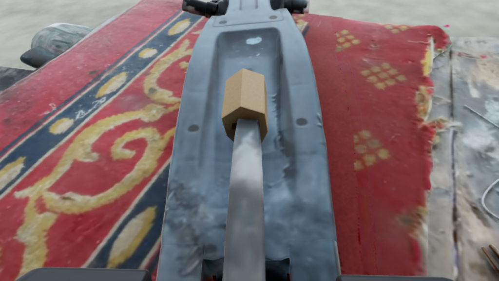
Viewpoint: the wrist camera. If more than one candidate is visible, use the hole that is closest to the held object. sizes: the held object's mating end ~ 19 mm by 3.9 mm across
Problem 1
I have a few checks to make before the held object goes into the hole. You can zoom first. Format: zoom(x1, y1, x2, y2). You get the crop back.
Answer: zoom(180, 70, 310, 200)
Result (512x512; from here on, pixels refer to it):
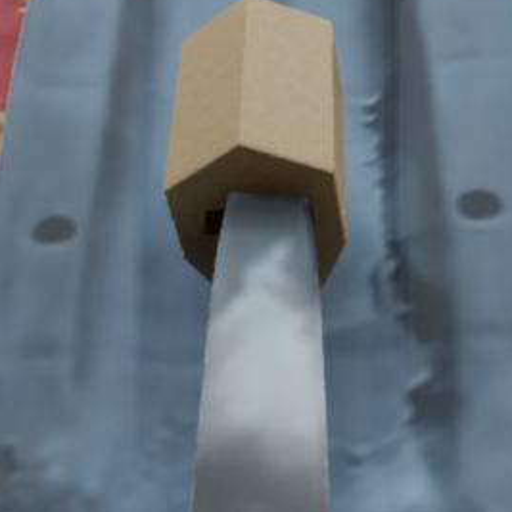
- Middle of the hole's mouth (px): (256, 218)
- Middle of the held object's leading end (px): (268, 198)
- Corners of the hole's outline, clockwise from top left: (196, 211), (311, 199), (315, 224), (203, 236)
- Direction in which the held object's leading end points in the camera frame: [0.02, -0.78, 0.62]
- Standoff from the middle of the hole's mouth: 0.6 mm
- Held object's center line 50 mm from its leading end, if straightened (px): (260, 417)
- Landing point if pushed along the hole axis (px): (268, 196)

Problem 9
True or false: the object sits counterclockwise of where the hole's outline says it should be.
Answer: False.

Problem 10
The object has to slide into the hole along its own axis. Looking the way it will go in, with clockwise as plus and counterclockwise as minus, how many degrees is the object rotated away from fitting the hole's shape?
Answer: +16°

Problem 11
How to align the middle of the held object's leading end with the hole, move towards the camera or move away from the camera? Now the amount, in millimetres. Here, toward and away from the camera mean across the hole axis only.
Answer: Away, 5.6 mm

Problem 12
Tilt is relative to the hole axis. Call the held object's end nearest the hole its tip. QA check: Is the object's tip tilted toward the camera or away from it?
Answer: The tip is tilted 5° toward the camera.
